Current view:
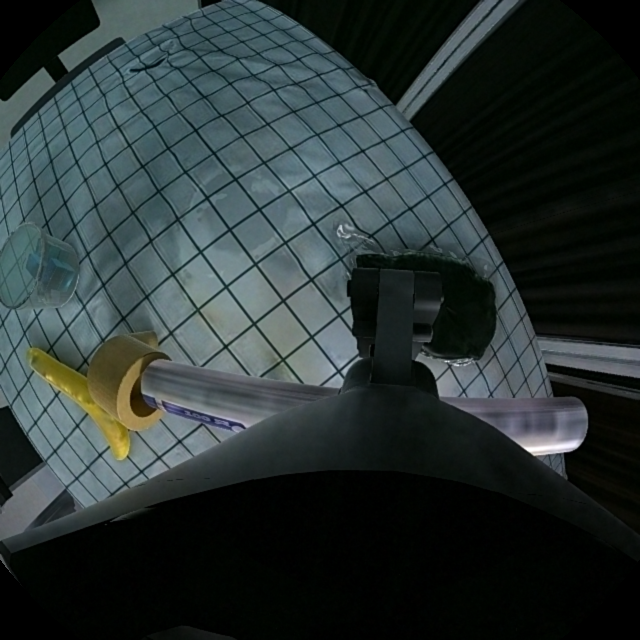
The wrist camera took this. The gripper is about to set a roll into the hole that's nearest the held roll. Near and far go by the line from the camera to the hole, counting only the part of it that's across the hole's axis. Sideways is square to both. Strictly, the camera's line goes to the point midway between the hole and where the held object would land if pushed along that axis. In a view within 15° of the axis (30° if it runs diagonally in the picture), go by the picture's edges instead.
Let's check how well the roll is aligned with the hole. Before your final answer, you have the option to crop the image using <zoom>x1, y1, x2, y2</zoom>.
<zoom>110, 270, 350, 510</zoom>
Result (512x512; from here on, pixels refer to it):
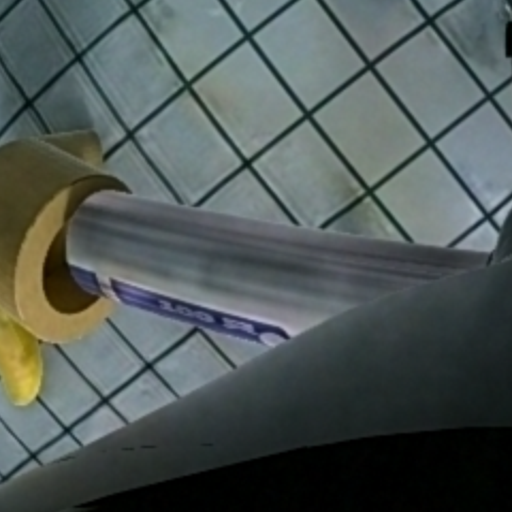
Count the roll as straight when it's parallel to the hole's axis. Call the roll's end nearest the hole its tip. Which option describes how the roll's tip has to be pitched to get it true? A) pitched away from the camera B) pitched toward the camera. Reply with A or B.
B
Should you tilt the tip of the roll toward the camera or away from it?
toward
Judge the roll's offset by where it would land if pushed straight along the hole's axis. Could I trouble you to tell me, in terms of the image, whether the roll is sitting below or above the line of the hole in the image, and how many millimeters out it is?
Above, 9.8 mm
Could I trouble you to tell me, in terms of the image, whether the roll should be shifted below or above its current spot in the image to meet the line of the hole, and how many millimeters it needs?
Below, 9.8 mm
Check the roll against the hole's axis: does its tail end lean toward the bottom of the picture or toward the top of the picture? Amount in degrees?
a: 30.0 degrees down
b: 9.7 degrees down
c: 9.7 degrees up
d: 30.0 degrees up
c
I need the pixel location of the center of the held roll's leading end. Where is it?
(99, 241)
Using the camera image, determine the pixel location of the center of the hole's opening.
(84, 262)
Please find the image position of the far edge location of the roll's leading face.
(127, 257)
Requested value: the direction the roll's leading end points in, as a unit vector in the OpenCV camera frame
[-0.98, -0.07, 0.21]
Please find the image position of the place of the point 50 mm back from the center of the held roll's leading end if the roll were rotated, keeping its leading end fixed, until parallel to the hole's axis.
(206, 297)
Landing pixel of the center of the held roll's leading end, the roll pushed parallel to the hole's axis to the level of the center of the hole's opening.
(92, 236)
